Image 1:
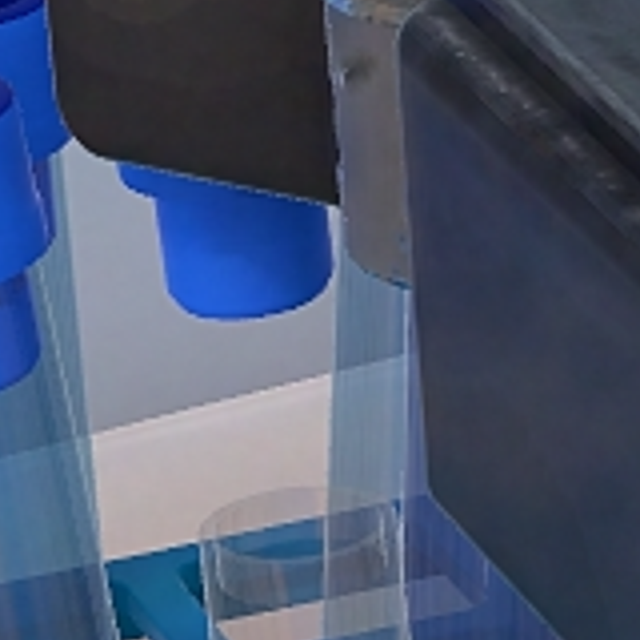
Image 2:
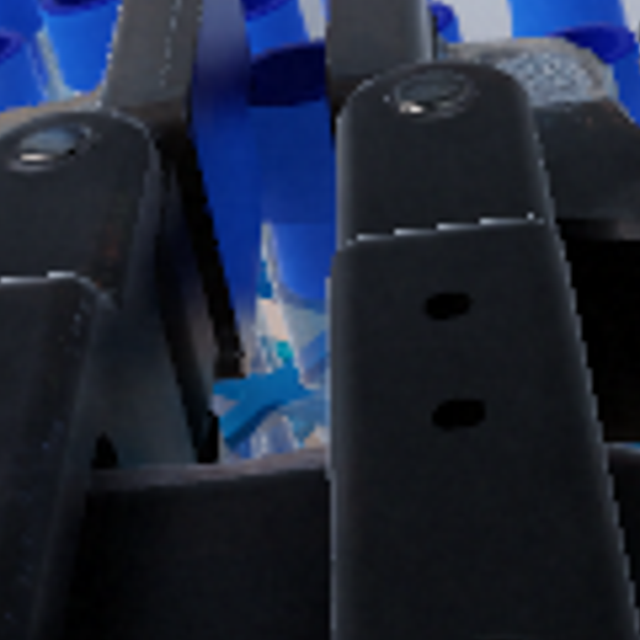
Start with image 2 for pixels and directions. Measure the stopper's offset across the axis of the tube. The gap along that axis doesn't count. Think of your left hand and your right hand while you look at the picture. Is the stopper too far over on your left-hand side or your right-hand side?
It's too far over on the right-hand side.
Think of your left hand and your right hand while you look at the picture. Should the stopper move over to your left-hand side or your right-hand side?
It should move over to the left-hand side.
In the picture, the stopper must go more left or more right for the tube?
More left
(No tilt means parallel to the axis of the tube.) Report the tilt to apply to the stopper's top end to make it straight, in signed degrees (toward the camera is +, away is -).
+2°
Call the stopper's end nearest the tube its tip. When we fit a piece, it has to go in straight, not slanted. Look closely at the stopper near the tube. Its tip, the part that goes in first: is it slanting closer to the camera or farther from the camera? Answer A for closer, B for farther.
A
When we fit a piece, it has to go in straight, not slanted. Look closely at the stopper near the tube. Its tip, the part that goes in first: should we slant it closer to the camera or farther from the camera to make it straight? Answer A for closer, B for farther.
B
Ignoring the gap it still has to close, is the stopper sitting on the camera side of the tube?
No
